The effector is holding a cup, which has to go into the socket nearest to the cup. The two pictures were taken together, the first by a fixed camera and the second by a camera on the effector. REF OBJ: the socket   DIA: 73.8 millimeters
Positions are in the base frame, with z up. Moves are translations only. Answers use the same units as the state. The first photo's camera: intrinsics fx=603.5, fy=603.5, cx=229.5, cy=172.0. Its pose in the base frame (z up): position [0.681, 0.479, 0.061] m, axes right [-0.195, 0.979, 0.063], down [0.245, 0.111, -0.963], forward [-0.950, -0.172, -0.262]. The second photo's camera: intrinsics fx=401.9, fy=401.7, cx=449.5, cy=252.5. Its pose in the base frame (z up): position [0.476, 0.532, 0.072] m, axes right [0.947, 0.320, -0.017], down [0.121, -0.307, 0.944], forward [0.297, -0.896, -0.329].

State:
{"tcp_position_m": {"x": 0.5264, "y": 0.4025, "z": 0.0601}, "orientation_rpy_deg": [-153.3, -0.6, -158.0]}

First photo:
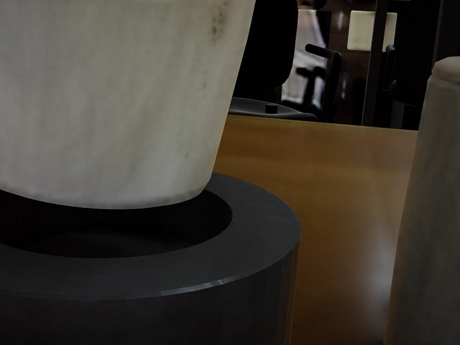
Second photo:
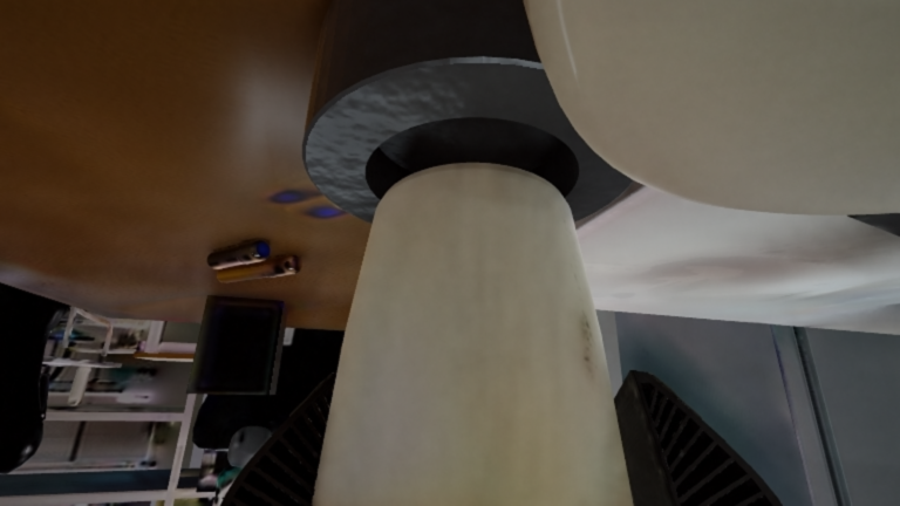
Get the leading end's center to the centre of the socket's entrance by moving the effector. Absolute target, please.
{"x": 0.5243, "y": 0.4066, "z": 0.0503}

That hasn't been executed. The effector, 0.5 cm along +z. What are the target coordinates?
{"x": 0.5264, "y": 0.4025, "z": 0.0651}
